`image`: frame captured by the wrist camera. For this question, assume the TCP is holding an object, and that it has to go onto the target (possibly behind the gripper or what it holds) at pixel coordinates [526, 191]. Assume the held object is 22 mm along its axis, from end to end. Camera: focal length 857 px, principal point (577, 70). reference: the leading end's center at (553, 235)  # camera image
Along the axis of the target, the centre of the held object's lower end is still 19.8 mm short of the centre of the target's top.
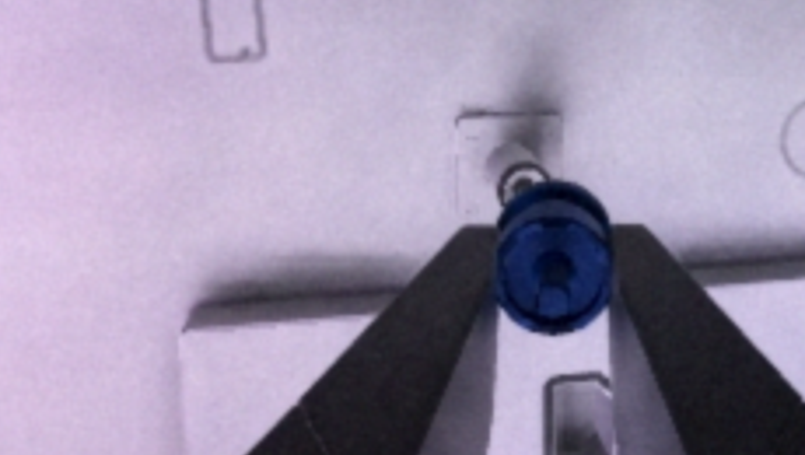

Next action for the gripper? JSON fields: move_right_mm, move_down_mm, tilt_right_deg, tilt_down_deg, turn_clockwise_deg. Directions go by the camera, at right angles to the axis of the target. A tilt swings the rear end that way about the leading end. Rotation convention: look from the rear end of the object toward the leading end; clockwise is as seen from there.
{"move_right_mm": 0.1, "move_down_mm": -0.5, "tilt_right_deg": 12, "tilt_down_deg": 0, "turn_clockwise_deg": 0}

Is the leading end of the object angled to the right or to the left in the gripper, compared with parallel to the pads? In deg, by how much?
0°
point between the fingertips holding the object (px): (542, 262)
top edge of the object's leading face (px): (553, 178)
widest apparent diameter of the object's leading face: 117 px
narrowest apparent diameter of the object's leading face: 113 px
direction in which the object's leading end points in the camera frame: [-0.03, -0.11, 0.99]
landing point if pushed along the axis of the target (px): (525, 195)
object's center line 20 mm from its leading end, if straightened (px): (594, 294)
